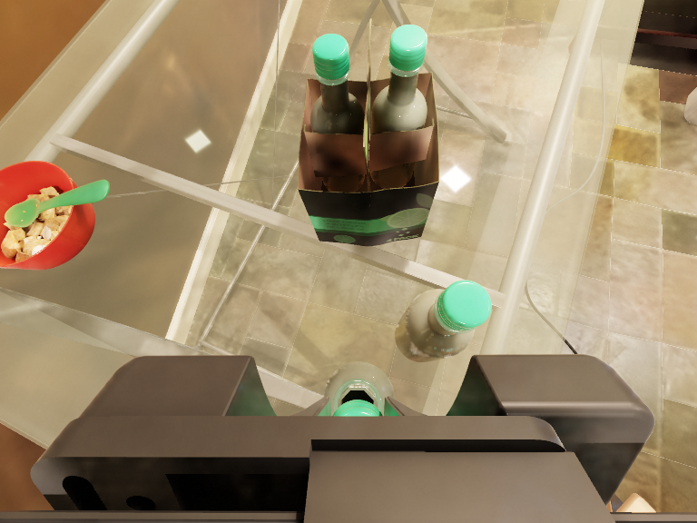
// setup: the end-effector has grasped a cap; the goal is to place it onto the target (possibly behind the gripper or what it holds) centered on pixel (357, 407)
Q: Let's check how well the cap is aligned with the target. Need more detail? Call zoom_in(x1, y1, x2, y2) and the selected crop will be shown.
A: zoom_in(300, 350, 430, 480)
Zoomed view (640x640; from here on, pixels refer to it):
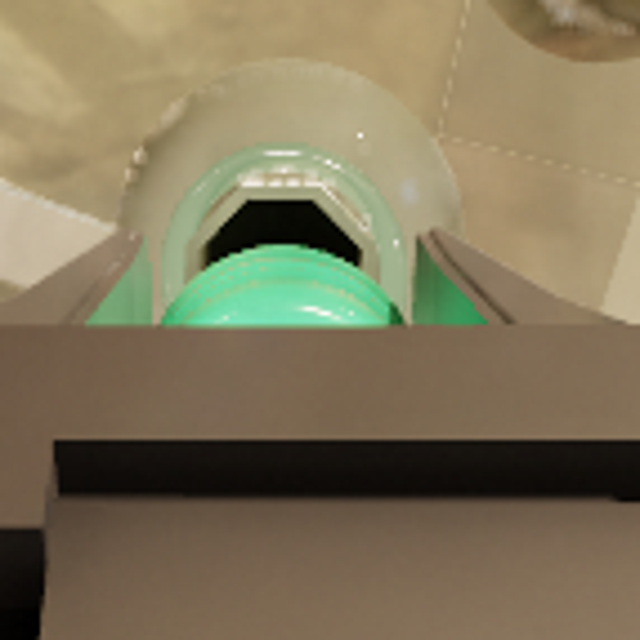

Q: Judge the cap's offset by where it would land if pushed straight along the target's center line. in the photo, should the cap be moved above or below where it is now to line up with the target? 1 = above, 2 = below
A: 1

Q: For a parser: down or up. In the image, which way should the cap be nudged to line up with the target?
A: up

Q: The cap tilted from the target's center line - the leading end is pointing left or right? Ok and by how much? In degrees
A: Unclear from this view: somewhere between 28 degrees left and 16 degrees right. I'd look again from closer, or from another side.

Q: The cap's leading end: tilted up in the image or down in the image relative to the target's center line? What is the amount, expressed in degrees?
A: Unclear from this view: somewhere between 47 degrees up and 2 degrees up. I'd look again from closer, or from another side.

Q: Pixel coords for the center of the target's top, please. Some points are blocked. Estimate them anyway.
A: [280, 285]

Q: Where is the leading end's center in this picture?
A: [283, 393]

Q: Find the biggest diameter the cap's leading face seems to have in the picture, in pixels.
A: 301

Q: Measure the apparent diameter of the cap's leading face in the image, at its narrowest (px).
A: 281

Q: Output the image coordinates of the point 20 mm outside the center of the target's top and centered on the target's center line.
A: [276, 305]

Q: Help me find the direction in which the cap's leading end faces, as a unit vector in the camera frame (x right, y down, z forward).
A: [0.01, 0.18, 0.98]

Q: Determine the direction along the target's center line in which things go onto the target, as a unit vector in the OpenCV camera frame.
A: [0.04, 0.32, 0.95]

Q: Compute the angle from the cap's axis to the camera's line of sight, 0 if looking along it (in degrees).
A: 16

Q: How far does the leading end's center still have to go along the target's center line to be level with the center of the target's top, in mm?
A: Can't tell exactly when looking along the axis: about 4 to 23 mm. A look from the side would settle it.

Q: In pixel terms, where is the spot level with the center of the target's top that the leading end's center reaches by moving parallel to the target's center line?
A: [284, 376]
